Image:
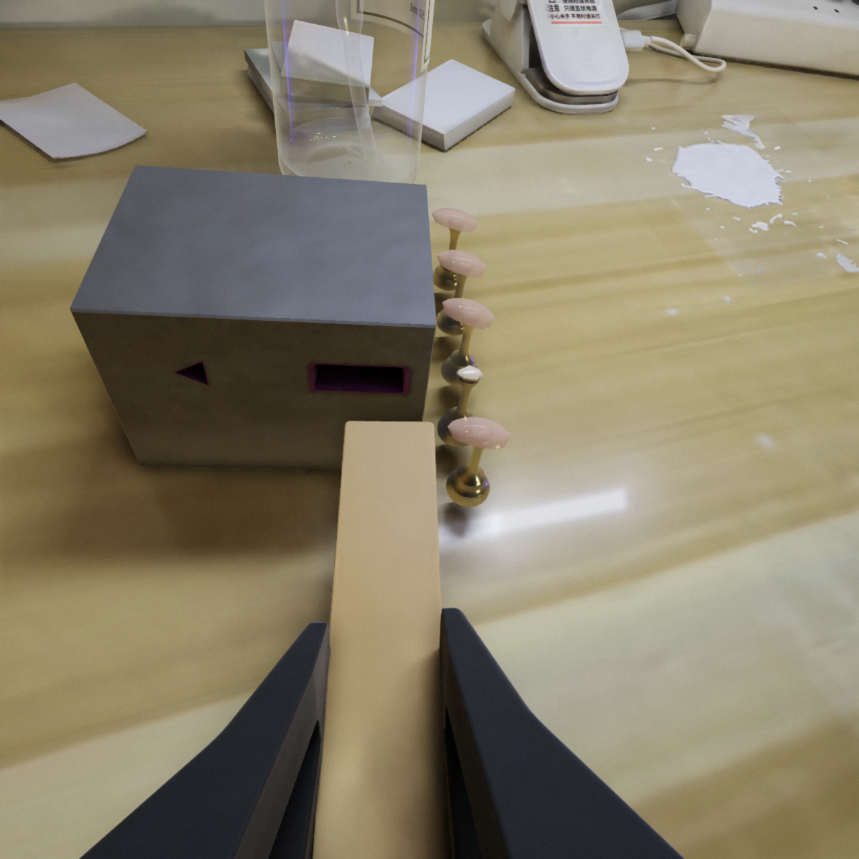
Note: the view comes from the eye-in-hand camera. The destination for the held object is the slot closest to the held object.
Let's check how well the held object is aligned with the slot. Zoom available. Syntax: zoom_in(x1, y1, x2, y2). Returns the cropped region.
zoom_in(160, 340, 600, 780)
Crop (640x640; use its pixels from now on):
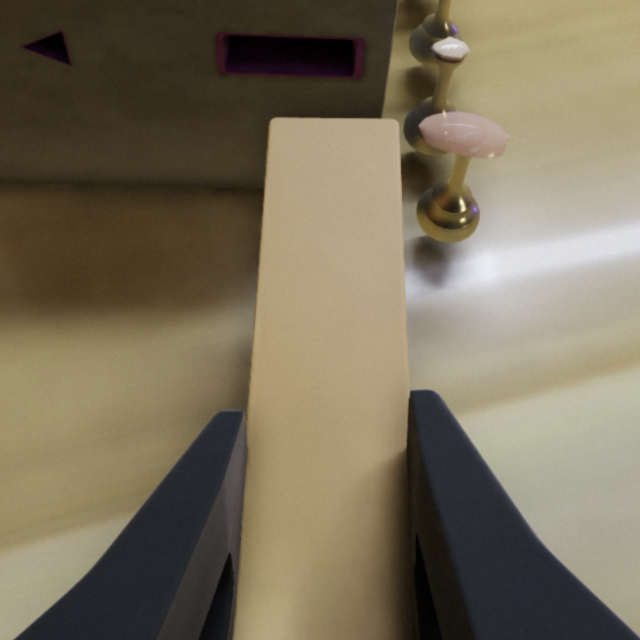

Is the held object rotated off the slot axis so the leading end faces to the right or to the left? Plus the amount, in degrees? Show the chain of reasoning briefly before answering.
Leading end at (334, 132)
50 mm back along its center line: (328, 459)
If it were straight, that would be at (336, 460)
The difference has a component of 8.0 px to the left
At about 8.37 px/mm, that's 8.0 / 8.37 = 1.0 mm
Its tail end leans asin(1.0 / 50) = 1° that way, so its leading end points to the right
Final answer: 1 deg right

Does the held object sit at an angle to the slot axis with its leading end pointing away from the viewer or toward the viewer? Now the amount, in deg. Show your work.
If it were straight, the held object would be seen about 52° from end-on
It's seen about 51° from end-on
Its tail end leans 52 - 51 = 1° toward the viewer, so its leading end points away from the viewer
Final answer: 1 deg away

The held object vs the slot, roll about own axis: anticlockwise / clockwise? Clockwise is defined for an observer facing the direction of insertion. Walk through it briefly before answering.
Across its leading end, its midline runs from (270, 131) to (397, 132)
Matched to the slot, that would run from (270, 129) to (397, 134)
So it's rolled about 3° anticlockwise
Final answer: anticlockwise

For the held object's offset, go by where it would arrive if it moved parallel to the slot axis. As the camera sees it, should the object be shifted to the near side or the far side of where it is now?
the near side

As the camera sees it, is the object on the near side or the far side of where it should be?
the far side
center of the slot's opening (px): (290, 56)
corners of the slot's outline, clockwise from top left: (222, 34), (357, 39), (353, 76), (225, 72)
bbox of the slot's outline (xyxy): [222, 34, 357, 76]
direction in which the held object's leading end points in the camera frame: [-0.02, -0.78, 0.63]
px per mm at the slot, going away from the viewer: 4.3

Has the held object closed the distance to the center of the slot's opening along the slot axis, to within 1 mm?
no
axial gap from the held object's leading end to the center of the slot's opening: 11.8 mm
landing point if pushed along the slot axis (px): (334, 74)
